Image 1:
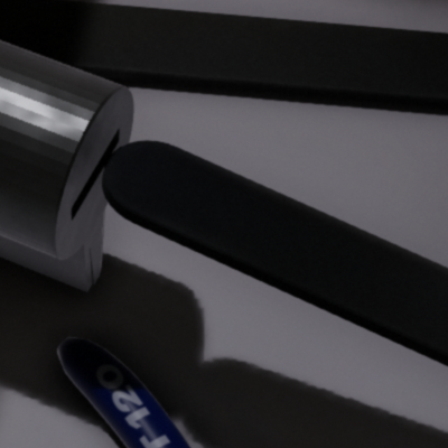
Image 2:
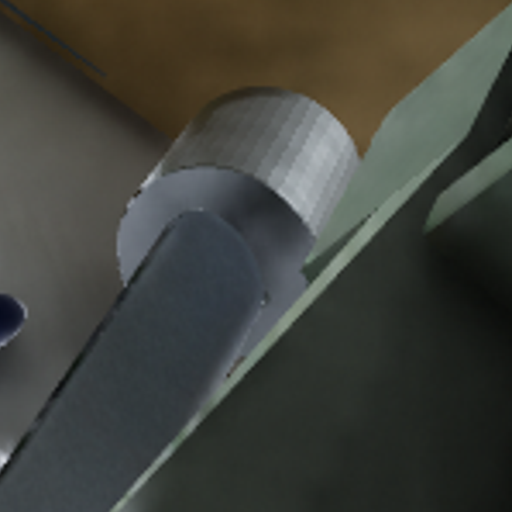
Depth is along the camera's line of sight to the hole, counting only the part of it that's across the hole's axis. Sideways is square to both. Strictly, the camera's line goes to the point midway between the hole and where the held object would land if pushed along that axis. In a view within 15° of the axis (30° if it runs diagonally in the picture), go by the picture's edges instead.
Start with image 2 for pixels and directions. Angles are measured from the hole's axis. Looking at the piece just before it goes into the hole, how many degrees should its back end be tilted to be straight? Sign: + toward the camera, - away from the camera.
+7°

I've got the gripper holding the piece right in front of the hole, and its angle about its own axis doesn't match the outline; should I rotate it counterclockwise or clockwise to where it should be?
Rotate it 10° counterclockwise.

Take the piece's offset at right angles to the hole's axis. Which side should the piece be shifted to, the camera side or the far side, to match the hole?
The far side, 8.6 mm.
